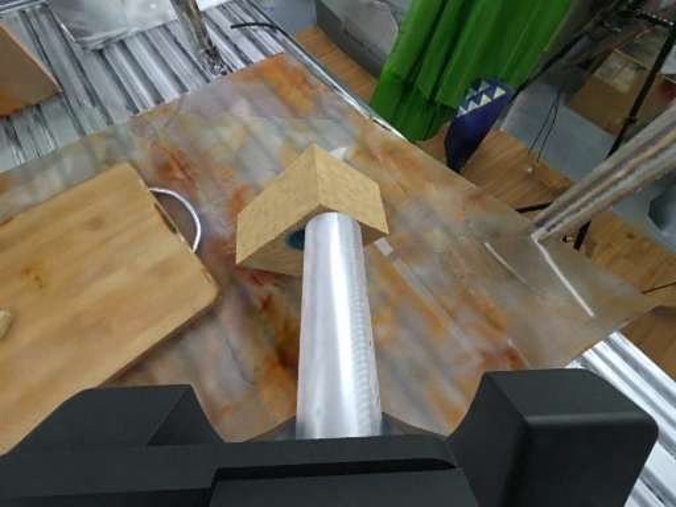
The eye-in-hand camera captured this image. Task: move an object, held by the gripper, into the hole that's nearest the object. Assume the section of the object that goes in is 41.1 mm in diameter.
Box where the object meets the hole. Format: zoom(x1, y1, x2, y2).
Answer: zoom(160, 110, 500, 450)
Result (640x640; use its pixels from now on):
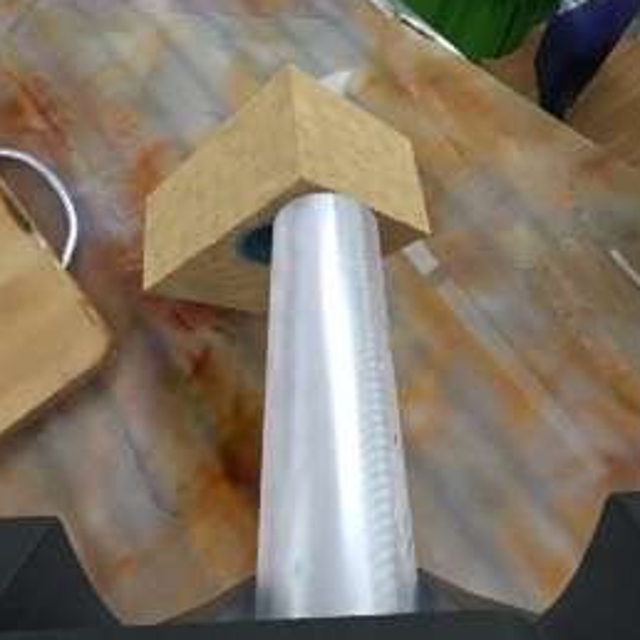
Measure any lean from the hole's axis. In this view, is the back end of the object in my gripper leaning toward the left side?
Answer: Yes
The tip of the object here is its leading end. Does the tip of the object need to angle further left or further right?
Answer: Further left
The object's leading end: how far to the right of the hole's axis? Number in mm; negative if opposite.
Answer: 16
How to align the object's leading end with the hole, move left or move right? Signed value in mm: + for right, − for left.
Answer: -16
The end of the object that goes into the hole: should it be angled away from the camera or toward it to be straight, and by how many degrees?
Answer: Toward the camera, 12°
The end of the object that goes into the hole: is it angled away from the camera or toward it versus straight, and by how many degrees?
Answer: Away from the camera, 12°
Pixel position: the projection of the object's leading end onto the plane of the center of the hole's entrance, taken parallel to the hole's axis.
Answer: x=323, y=213
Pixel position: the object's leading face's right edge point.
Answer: x=376, y=225
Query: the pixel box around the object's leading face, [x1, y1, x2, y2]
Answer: [273, 191, 376, 258]
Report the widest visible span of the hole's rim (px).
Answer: 95 px
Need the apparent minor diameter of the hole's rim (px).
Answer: 43 px
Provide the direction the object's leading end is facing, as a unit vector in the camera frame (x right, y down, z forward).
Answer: [-0.04, -0.81, 0.58]
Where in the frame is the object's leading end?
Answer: x=325, y=227
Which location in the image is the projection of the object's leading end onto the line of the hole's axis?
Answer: x=290, y=257
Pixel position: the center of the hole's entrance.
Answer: x=289, y=244
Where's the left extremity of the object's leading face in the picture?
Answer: x=273, y=230
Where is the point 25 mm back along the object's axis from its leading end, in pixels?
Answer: x=327, y=279
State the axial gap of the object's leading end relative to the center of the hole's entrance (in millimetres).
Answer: 6 mm
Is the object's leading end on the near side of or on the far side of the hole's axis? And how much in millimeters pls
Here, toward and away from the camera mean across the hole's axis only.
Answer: Can't tell exactly from this view: somewhere between 27 mm to the near side and 16 mm to the near side. I'd look again from closer, or from another side.
